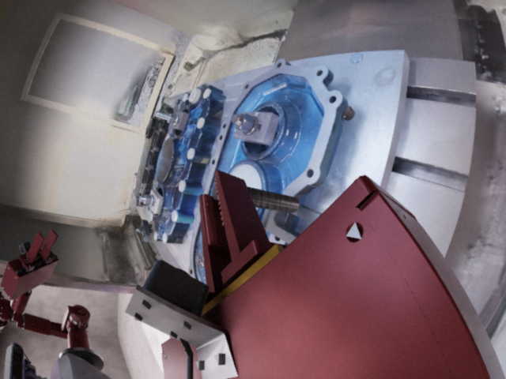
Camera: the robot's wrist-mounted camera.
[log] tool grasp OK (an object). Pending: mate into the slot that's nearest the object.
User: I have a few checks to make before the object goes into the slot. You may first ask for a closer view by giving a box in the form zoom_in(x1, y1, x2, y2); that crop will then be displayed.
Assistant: zoom_in(250, 150, 350, 250)
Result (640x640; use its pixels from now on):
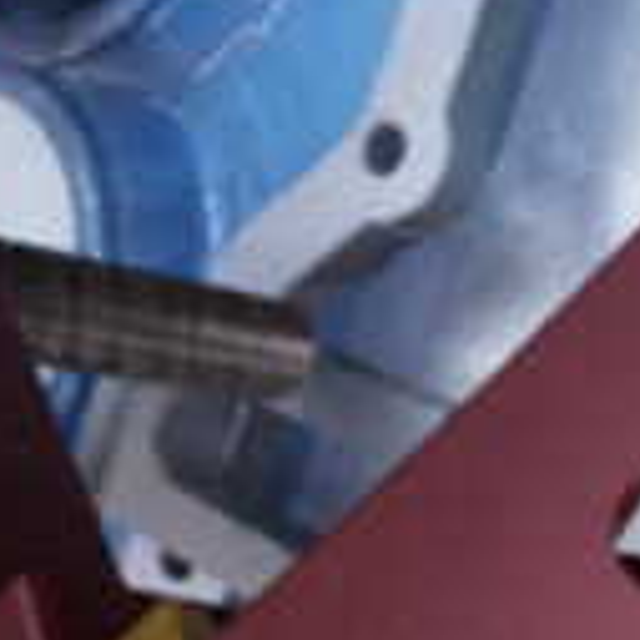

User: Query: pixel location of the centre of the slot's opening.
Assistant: (264, 471)

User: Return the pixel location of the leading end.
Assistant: (275, 349)

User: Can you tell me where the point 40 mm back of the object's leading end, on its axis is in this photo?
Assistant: (84, 315)

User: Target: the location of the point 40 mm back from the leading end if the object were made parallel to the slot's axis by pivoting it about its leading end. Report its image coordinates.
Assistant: (83, 311)

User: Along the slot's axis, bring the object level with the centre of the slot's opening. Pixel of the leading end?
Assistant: (324, 359)

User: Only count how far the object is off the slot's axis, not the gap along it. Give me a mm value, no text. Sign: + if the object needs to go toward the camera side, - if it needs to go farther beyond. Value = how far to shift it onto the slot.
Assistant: -8.5
